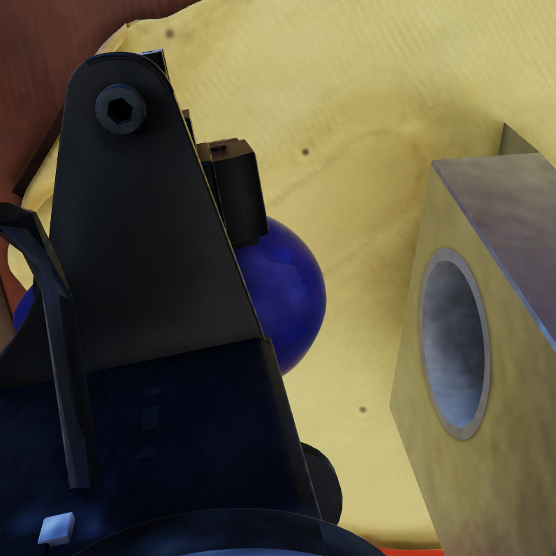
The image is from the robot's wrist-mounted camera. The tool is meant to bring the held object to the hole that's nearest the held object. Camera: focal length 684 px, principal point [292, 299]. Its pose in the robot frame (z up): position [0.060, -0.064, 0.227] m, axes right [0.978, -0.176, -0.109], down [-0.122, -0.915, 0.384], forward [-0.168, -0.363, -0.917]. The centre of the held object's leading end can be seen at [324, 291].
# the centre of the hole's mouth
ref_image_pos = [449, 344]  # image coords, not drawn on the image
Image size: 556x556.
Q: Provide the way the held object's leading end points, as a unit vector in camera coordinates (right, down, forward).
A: [0.99, -0.11, 0.13]

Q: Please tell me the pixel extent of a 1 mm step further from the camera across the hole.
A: 1.6

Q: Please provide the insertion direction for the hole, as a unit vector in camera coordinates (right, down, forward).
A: [0.98, -0.10, 0.15]

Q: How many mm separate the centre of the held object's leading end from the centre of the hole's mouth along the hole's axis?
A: 32 mm

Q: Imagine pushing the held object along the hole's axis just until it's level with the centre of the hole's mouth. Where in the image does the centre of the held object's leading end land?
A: [467, 277]

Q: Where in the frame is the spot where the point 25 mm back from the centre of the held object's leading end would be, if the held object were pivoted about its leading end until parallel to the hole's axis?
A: [205, 302]

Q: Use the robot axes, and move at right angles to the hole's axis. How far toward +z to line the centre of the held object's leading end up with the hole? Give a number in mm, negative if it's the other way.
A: -7

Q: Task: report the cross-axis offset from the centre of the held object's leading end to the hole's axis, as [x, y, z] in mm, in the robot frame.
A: [-4.8, -19.1, -6.7]

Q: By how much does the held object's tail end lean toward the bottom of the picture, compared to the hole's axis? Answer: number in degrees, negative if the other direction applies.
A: 1

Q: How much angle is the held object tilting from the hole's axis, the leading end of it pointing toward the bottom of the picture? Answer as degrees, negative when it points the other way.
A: -1

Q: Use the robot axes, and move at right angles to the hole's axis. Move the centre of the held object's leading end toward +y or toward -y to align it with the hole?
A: -y

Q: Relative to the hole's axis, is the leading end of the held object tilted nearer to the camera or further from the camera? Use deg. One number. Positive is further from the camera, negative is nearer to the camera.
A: -1

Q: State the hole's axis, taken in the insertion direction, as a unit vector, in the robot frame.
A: [0.95, -0.14, -0.28]

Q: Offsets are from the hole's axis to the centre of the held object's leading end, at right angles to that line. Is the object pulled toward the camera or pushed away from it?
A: pulled

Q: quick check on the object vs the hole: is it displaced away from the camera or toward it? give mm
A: toward the camera, 15 mm
